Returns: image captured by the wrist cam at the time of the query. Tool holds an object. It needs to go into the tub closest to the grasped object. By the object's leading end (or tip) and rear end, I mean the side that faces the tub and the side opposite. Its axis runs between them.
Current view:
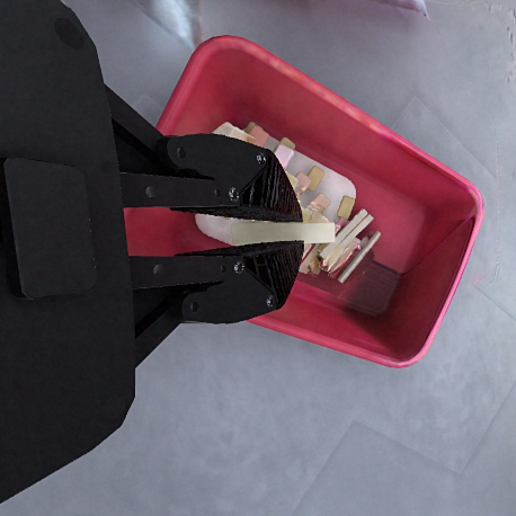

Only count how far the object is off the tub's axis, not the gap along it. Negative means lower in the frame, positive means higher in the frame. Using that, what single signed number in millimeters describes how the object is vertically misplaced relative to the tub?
-4.9 mm
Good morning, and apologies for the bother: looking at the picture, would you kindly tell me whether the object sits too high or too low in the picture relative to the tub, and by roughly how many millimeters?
Too low, by 4.9 mm
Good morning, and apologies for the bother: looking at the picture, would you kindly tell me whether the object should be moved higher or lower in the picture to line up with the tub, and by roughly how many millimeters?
Higher, by 4.9 mm
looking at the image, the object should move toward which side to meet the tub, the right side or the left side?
the right side
